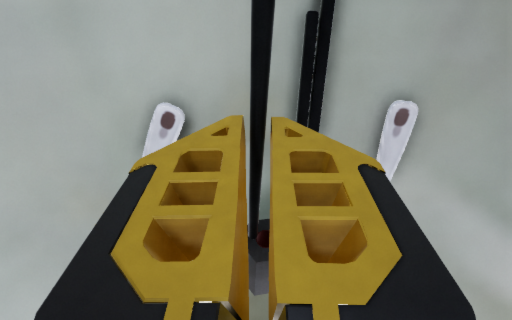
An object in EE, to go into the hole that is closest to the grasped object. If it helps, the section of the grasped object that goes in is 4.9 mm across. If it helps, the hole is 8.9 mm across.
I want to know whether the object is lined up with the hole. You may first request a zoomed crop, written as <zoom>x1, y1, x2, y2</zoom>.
<zoom>200, 180, 300, 280</zoom>
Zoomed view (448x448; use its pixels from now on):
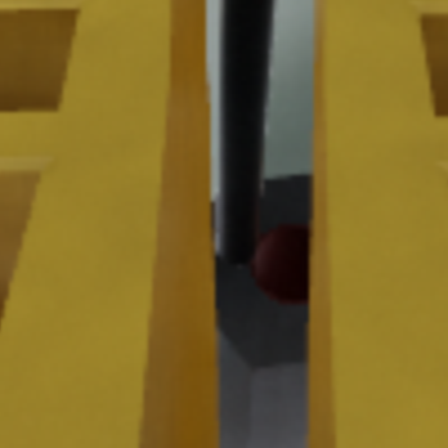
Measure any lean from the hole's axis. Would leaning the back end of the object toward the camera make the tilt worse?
No
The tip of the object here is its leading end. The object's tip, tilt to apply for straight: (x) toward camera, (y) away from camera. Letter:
y
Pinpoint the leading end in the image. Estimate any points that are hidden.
x=237, y=254
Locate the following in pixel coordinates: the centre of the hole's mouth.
x=294, y=263
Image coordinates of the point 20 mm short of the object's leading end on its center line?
x=242, y=133
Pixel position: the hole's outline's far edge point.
x=296, y=227
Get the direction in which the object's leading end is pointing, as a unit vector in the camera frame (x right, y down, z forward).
[-0.03, 0.77, 0.63]
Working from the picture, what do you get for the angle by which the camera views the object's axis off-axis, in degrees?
36
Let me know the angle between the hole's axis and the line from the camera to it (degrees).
29
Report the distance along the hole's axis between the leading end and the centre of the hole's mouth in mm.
1 mm
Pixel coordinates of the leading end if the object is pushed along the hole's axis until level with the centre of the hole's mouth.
x=236, y=261
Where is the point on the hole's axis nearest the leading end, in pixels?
x=295, y=256
